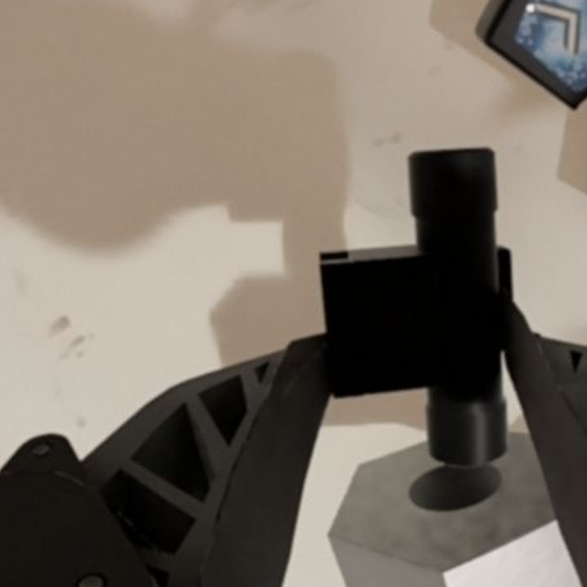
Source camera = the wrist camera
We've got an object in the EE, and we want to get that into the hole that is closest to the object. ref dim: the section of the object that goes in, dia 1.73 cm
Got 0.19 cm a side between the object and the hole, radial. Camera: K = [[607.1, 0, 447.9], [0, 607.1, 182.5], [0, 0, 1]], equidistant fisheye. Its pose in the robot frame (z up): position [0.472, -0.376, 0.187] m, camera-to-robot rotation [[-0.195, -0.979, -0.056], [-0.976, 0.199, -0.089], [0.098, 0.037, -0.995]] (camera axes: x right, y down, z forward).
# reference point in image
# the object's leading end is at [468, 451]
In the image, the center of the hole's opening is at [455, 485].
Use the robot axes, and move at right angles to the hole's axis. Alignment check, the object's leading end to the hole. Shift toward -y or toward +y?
+y
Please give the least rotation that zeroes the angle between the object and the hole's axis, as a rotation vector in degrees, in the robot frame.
[0, 0, 8]
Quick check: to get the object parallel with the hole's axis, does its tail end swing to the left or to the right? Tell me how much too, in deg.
8 degrees left
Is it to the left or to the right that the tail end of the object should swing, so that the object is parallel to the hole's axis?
left
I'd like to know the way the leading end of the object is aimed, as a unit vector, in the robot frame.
[-0.99, 0.14, 0.00]
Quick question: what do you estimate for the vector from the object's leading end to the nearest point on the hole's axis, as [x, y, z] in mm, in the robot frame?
[0.0, 4.5, -2.3]
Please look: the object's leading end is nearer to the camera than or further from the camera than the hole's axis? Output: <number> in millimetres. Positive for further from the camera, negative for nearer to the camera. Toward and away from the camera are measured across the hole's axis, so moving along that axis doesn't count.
-2
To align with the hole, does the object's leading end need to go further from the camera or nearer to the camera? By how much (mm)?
2 mm further
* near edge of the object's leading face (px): [473, 470]
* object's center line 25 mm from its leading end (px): [462, 342]
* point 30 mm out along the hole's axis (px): [427, 365]
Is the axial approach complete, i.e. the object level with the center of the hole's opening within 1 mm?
no
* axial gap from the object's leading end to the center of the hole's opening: 9 mm
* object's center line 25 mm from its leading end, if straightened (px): [445, 345]
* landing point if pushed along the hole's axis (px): [476, 485]
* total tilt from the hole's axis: 8 degrees
